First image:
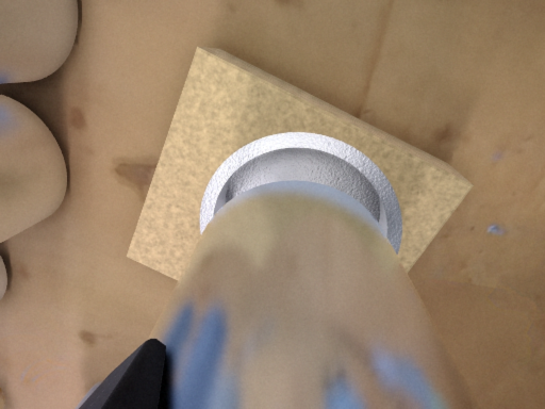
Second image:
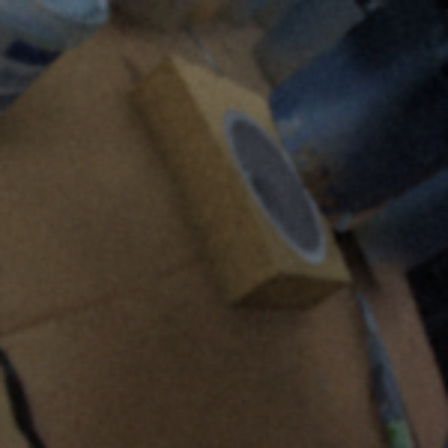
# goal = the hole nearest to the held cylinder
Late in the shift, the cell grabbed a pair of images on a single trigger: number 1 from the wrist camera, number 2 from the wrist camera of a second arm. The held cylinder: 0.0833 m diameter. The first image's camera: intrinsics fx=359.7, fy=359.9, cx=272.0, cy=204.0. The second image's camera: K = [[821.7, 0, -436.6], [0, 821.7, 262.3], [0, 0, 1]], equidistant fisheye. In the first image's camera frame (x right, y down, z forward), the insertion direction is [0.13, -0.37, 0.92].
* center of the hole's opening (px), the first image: (297, 233)
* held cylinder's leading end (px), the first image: (292, 273)
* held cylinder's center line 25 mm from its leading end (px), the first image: (293, 310)
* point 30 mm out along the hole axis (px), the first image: (291, 265)
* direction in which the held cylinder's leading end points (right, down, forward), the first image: [0.05, -0.37, 0.93]
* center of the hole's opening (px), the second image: (277, 183)
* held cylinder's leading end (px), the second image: (309, 159)
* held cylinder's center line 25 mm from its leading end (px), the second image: (345, 135)
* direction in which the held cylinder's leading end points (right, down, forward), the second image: [-0.30, 0.42, 0.86]
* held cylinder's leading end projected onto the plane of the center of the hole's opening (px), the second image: (275, 186)
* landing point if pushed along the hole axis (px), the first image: (297, 244)
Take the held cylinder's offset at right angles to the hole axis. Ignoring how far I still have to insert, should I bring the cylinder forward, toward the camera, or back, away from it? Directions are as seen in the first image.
I should bring it forward.
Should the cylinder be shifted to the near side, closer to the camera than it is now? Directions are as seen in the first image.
Yes
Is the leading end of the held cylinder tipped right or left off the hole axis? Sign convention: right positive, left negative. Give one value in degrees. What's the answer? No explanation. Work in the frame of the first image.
-5
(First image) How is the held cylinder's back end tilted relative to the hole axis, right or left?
right
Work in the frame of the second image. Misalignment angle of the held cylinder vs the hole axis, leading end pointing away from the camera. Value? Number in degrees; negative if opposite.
-1
